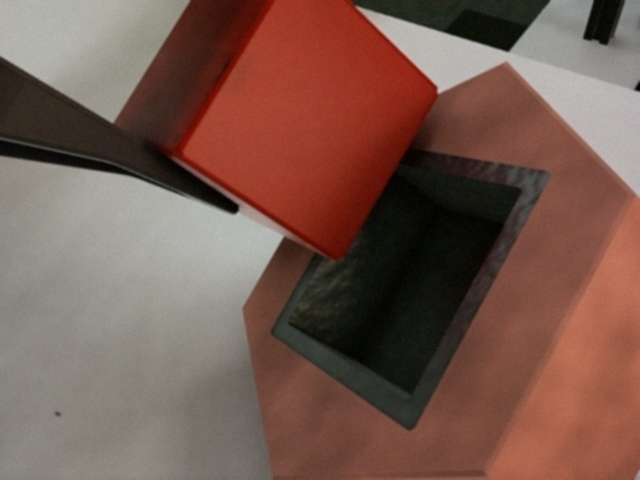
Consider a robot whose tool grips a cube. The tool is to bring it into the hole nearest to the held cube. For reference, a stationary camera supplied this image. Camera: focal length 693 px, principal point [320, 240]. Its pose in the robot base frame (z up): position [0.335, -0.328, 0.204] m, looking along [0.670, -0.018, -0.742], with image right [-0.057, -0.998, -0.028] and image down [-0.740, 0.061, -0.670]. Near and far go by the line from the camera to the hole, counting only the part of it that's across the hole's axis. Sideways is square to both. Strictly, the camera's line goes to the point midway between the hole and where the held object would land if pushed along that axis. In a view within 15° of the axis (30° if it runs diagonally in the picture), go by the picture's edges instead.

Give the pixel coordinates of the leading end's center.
[337, 161]

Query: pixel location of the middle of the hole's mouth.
[391, 263]

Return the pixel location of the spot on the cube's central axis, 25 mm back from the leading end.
[271, 110]

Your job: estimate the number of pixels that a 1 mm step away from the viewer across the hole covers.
2.7

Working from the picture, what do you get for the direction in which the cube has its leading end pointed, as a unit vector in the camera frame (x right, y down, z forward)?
[0.69, 0.46, 0.56]

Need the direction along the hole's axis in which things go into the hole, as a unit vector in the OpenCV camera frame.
[0.69, 0.45, 0.56]

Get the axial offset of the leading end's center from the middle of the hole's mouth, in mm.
6.6

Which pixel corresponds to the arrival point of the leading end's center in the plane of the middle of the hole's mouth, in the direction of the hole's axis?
[354, 174]

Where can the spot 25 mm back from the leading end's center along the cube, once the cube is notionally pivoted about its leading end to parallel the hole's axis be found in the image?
[270, 111]

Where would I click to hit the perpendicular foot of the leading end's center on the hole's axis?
[373, 251]

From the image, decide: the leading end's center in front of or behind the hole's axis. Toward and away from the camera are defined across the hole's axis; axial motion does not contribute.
behind

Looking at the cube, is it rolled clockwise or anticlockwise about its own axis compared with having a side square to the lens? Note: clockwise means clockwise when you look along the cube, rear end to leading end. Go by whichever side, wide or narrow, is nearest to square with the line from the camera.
anticlockwise

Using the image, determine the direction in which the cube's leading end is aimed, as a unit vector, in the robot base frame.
[0.00, -0.67, -0.74]

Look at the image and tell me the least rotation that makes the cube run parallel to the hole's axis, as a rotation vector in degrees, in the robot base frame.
[0, 0, 0]

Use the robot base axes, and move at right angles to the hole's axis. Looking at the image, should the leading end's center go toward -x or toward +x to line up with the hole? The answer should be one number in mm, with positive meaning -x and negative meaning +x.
37.4

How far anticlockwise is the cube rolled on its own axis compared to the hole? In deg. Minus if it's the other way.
-1
